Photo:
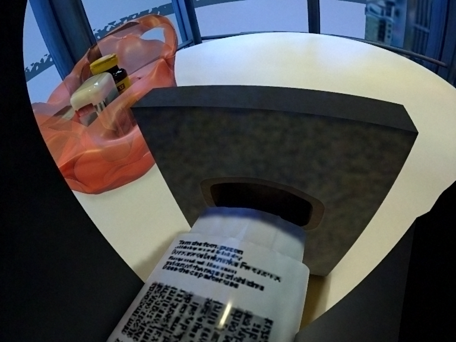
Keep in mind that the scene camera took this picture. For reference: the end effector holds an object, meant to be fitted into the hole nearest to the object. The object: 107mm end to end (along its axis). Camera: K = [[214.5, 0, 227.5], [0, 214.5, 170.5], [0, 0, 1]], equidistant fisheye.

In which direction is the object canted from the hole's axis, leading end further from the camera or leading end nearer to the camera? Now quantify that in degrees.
further, 13°

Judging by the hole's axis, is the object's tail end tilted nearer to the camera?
yes
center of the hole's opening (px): (259, 206)
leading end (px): (251, 233)
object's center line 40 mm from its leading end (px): (209, 334)
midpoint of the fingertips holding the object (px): (212, 333)
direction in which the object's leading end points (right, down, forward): [0.34, -0.54, 0.77]
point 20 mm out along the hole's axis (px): (245, 251)
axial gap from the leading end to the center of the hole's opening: 12 mm
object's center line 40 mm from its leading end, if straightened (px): (213, 337)
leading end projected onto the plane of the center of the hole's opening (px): (260, 206)
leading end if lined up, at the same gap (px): (251, 233)
